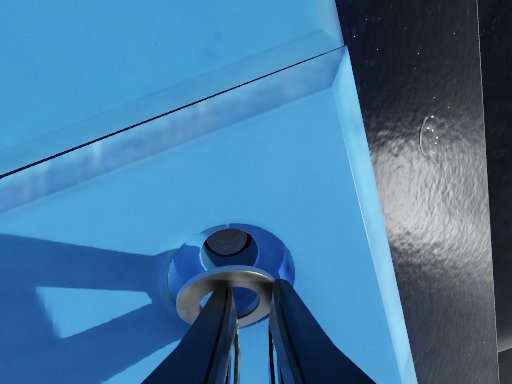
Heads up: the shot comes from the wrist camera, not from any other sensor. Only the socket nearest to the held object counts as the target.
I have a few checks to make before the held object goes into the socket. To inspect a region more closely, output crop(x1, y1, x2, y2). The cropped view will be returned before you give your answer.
crop(90, 94, 380, 384)
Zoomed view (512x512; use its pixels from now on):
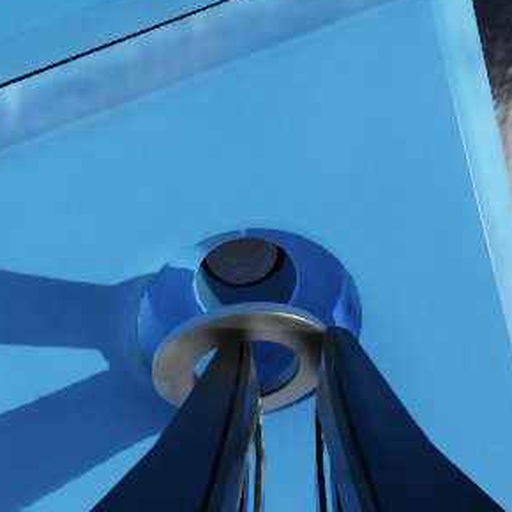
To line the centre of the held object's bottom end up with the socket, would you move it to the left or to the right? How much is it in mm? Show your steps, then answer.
Leading end at (244, 357), socket at (252, 329)
Gap along the axis ≈ 7.2 mm
Pushed straight in, it lands at (242, 331)
Its miss has a component of 10.1 px to the left
Scale that way ≈ 5.6 px/mm
Offset = 10.1 / 5.6 = 1.8 mm
Answer: 1.8 mm right
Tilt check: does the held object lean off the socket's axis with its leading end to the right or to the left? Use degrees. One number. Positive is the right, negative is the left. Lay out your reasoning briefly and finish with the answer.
Leading end at (244, 357)
10 mm back along its center line: (250, 414)
If it were straight, that would be at (248, 401)
The difference has a component of 1.4 px to the right
At about 6.57 px/mm, that's 1.4 / 6.57 = 0.2 mm
Its back end leans asin(0.2 / 10) = 1° that way, so its leading end points to the left
Answer: -1
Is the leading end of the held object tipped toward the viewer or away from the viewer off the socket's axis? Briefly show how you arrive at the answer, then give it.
Leading end at (244, 357)
10 mm back along its center line: (250, 414)
If it were straight, that would be at (248, 401)
The difference has a component of 15.9 px away from the viewer
At about 5.07 px/mm, that's 15.9 / 5.07 = 3.1 mm
Its back end leans asin(3.1 / 10) = 18° that way, so its leading end points toward the viewer
Answer: Toward
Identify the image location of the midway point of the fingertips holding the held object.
(284, 361)
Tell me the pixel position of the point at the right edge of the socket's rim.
(361, 315)
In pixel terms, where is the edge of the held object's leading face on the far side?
(248, 403)
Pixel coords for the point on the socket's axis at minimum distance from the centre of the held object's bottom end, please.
(255, 355)
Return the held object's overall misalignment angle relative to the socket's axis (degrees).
18
